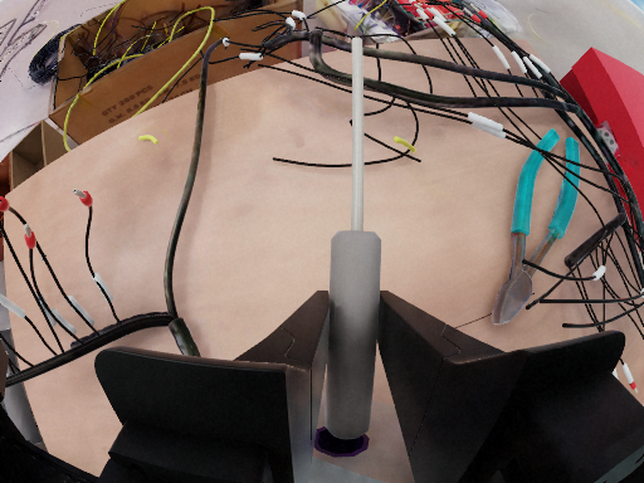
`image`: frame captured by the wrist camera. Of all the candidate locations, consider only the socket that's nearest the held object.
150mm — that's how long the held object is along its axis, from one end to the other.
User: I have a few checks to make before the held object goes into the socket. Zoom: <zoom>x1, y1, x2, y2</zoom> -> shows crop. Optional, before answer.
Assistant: <zoom>260, 260, 470, 470</zoom>
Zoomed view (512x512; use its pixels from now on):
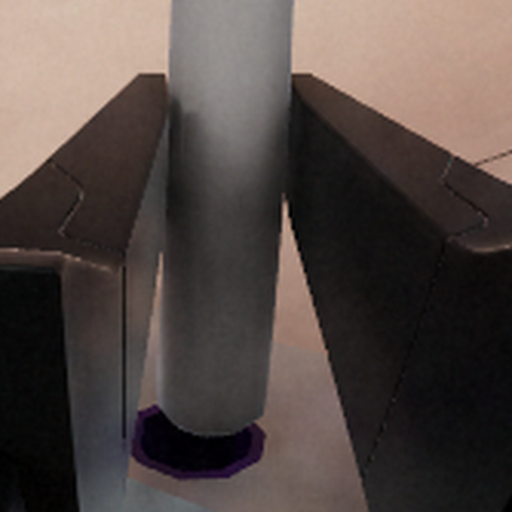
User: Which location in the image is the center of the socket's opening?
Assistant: (194, 437)
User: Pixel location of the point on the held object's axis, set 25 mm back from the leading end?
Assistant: (220, 271)
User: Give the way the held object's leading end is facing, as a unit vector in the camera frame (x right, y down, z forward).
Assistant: [-0.03, 1.00, -0.02]
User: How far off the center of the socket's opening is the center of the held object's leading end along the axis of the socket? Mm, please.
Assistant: 3.2 mm
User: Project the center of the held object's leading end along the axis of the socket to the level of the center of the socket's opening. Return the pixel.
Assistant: (209, 430)
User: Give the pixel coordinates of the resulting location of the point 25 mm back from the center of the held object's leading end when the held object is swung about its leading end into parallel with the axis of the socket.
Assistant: (225, 273)
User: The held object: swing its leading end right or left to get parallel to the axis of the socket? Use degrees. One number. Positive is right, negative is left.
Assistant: -1.5
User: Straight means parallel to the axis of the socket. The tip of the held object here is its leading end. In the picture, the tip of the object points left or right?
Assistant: right
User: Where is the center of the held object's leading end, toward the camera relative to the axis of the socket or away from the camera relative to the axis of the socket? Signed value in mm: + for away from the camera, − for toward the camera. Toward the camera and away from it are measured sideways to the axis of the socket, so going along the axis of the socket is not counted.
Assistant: 2.2
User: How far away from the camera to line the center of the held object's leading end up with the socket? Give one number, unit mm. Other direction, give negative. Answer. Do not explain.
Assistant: -2.2
